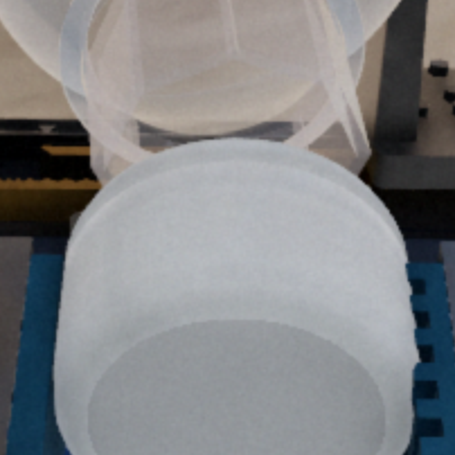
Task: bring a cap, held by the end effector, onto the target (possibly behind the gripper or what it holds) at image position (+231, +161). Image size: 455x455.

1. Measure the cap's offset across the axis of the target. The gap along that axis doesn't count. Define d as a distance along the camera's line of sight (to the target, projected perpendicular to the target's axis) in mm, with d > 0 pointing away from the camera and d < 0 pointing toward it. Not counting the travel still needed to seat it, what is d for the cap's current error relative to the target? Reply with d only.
5.8

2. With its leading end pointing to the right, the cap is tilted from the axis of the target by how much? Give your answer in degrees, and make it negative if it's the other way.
5.3

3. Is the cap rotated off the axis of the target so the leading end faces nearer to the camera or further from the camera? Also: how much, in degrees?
Further, 1.6 degrees

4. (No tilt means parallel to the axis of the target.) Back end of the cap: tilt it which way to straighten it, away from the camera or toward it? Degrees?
Away from the camera, 1.6°
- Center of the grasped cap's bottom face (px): (235, 256)
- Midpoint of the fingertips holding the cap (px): (234, 308)
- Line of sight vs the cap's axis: 42.5 degrees
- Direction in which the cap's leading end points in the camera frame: [0.02, -0.63, 0.77]
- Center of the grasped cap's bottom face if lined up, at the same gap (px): (238, 211)
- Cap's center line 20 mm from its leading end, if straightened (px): (257, 412)
